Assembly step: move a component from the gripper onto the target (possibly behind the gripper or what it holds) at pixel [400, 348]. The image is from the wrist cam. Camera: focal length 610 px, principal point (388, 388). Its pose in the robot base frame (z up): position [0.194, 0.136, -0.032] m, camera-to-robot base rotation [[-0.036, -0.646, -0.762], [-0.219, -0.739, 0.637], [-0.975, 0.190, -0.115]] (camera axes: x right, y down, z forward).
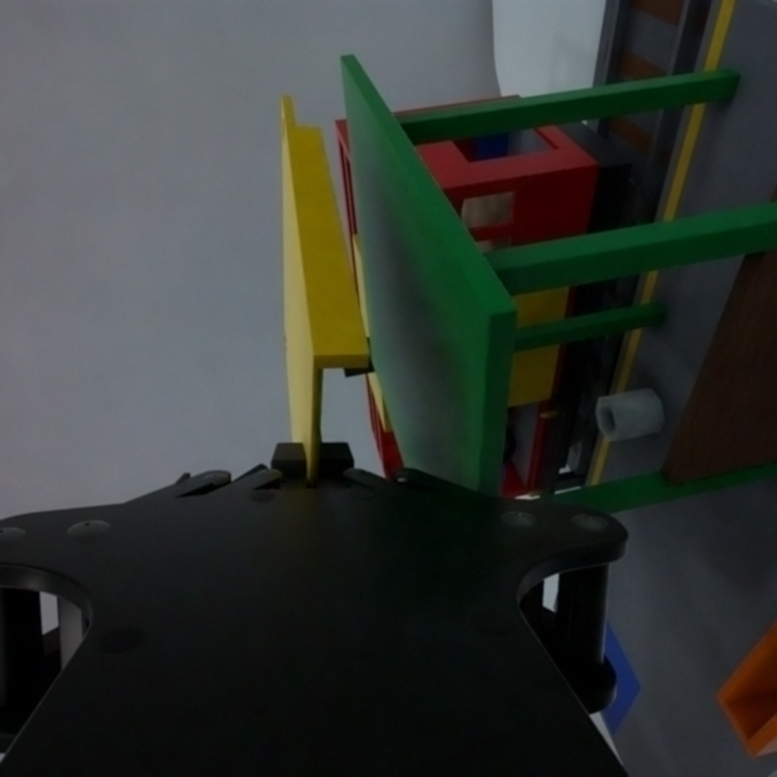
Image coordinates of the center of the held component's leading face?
(330, 366)
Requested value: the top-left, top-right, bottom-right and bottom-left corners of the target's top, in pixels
(339, 54), (490, 313), (466, 667), (371, 360)
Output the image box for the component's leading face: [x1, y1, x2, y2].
[313, 126, 370, 611]
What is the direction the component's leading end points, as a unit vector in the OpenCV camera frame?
[0.98, -0.04, 0.19]
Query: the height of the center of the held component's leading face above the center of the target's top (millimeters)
24
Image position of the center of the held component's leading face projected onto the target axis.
(327, 362)
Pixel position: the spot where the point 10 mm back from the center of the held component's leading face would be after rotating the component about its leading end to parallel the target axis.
(295, 372)
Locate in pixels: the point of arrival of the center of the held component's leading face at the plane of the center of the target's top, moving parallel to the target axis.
(412, 350)
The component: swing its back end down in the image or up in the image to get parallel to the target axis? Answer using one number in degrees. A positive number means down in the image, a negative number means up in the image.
8.8
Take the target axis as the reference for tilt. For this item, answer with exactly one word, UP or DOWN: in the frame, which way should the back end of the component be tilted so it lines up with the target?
DOWN
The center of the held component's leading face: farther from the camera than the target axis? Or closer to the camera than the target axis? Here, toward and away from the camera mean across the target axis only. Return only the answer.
closer
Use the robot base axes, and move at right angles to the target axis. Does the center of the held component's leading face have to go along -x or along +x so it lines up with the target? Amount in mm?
15 mm -x
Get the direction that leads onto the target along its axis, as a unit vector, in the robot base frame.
[0.00, 0.00, -1.00]
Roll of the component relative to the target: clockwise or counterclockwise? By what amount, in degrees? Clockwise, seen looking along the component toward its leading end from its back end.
2.2° clockwise
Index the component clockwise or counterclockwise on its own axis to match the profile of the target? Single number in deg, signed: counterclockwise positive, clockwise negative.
2.2
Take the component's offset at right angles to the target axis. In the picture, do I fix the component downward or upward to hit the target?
Fix it upward in the picture.
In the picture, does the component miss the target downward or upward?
It misses downward in the picture.
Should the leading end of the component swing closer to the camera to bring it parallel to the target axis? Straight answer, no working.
yes
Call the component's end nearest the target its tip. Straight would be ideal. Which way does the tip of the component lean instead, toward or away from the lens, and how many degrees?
Away from the lens, 4.2°
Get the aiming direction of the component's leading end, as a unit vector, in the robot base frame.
[-0.16, -0.06, -0.99]
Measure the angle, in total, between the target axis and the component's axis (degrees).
9.8
